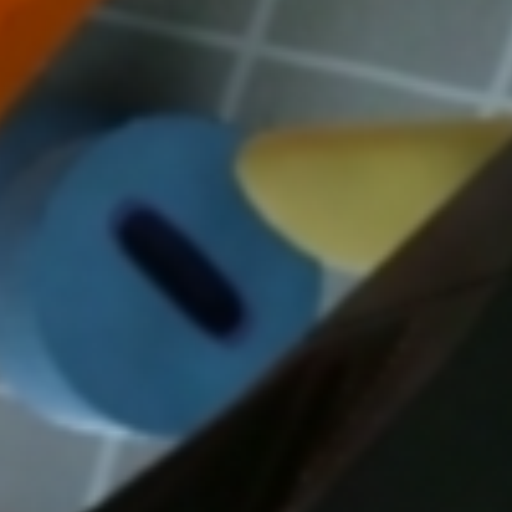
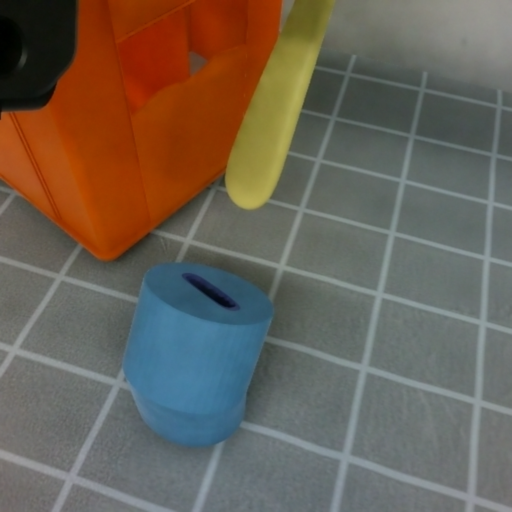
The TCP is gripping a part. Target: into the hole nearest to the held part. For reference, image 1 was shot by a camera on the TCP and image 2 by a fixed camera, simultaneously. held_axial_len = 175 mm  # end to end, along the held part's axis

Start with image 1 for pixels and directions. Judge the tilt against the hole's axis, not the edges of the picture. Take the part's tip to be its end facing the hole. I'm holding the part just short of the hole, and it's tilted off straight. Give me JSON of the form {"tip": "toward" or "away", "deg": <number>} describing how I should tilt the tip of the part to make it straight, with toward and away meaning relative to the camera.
{"tip": "away", "deg": 3}
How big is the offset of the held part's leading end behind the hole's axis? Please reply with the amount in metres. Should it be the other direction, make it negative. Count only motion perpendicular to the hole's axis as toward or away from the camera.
0.0022
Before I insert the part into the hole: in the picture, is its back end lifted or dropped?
Dropped
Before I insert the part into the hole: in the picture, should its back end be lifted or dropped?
Lifted
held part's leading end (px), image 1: [270, 206]
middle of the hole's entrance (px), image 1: [182, 271]
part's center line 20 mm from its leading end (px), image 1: [342, 196]
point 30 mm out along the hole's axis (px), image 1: [262, 261]
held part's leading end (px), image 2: [239, 206]
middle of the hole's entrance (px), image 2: [210, 290]
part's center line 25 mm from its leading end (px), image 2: [264, 136]
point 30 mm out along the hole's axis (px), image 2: [234, 210]
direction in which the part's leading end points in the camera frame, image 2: [-0.34, 0.88, 0.33]
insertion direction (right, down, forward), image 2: [-0.29, 0.90, 0.31]
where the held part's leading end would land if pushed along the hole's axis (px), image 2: [216, 284]
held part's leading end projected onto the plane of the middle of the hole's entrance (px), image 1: [189, 222]
